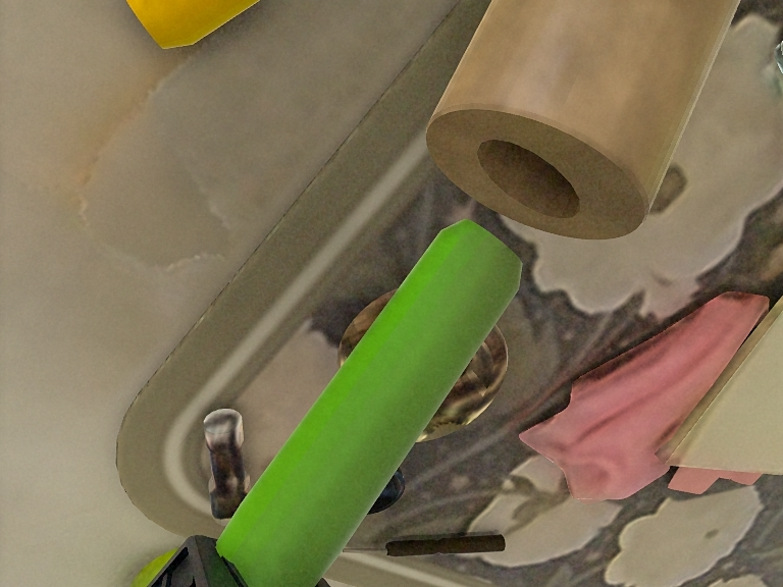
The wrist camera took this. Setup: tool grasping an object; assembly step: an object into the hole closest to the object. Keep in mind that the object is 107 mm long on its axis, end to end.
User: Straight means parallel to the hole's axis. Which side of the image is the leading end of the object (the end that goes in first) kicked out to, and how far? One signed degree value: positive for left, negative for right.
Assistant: -10°
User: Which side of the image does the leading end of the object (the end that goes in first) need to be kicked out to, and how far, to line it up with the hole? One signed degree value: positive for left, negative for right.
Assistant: 10°
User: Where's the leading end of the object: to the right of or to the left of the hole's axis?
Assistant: Left
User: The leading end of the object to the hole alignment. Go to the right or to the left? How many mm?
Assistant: Right, 0.8 mm
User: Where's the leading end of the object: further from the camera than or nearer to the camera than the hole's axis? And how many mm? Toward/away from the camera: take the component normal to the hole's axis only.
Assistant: Further, 5.6 mm
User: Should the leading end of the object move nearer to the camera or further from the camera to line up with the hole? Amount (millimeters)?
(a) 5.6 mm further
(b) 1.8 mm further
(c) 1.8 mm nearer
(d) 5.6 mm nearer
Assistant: d
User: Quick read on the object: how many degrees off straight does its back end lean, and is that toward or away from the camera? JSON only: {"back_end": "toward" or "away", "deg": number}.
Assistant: {"back_end": "away", "deg": 9}
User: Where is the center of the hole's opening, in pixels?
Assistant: [528, 181]
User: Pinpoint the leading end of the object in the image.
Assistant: [493, 242]
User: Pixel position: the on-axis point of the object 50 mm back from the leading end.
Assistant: [286, 537]
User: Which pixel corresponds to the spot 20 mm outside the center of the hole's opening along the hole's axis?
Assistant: [464, 316]
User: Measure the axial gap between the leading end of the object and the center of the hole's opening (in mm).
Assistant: 7.7 mm
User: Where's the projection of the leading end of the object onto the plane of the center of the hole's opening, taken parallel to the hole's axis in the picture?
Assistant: [516, 195]
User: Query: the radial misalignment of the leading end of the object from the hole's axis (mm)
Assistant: 5.6 mm
